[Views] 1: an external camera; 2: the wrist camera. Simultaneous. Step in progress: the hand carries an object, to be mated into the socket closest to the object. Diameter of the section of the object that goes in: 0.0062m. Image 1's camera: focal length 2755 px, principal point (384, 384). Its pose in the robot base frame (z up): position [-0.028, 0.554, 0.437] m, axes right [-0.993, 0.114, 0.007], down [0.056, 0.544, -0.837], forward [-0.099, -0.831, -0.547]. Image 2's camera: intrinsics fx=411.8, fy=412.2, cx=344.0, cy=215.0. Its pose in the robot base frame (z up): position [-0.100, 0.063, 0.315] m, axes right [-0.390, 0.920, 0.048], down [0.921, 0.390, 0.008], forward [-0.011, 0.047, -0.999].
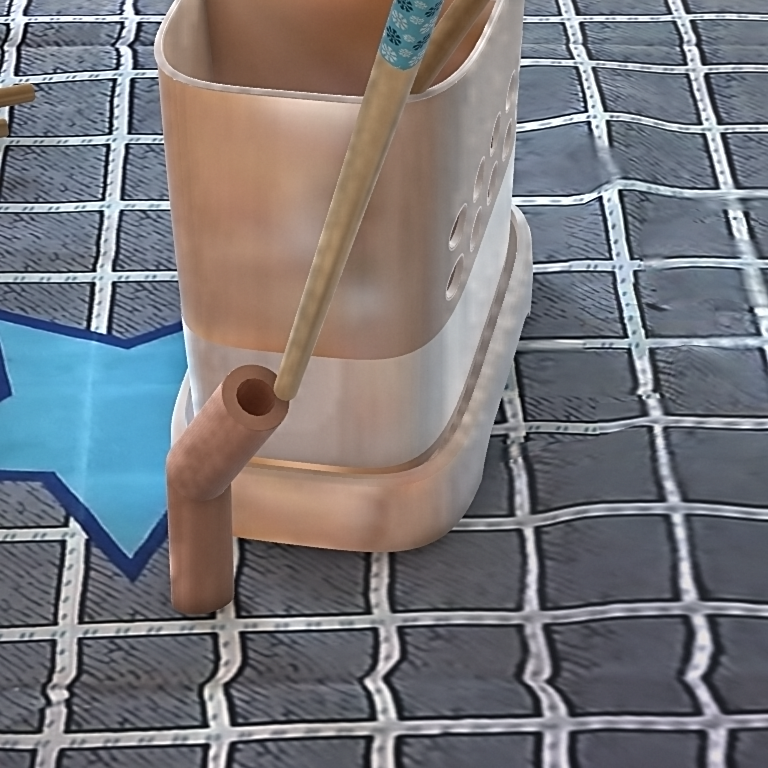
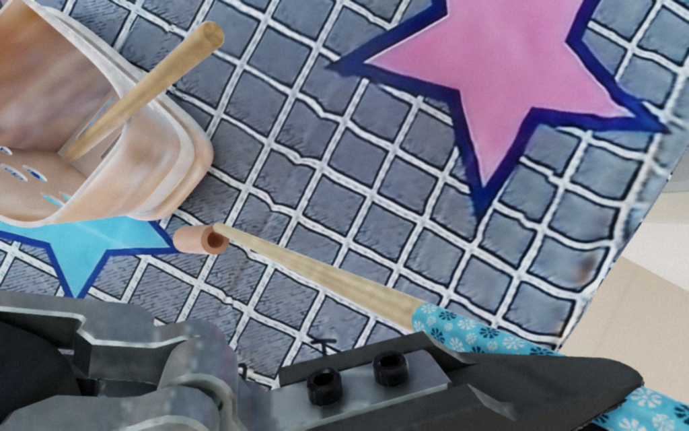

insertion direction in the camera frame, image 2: [-0.65, 0.04, 0.76]
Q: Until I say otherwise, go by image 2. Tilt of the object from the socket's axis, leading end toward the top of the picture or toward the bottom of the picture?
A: up
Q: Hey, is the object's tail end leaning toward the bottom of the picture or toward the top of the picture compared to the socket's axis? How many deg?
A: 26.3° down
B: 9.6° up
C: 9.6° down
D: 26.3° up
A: C
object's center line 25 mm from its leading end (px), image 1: (300, 347)
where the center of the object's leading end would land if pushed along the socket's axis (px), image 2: (216, 227)
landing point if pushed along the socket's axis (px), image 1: (283, 392)
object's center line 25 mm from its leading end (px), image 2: (233, 234)
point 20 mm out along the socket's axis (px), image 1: (282, 364)
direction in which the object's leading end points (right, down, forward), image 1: [-0.17, 0.40, 0.90]
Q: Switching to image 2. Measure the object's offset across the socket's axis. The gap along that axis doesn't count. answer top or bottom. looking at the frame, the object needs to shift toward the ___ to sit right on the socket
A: bottom
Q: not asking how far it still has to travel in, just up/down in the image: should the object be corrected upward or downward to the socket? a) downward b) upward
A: a
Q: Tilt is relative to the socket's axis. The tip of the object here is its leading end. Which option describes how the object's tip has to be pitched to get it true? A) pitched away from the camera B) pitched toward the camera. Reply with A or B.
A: B
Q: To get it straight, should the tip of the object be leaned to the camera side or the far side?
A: Lean it 4.1° to the camera side.
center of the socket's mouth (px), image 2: (215, 239)
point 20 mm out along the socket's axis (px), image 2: (230, 239)
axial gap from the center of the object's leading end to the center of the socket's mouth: 0.9 mm
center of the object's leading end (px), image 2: (217, 226)
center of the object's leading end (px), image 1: (285, 391)
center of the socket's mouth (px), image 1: (255, 397)
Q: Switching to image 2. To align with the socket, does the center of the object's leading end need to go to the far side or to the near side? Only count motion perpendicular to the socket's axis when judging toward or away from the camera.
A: near side
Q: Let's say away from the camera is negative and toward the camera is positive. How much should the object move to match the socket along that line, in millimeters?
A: +0.7 mm
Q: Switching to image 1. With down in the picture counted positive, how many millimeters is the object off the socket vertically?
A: -2.2 mm
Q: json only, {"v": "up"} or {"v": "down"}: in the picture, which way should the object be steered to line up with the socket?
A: {"v": "down"}
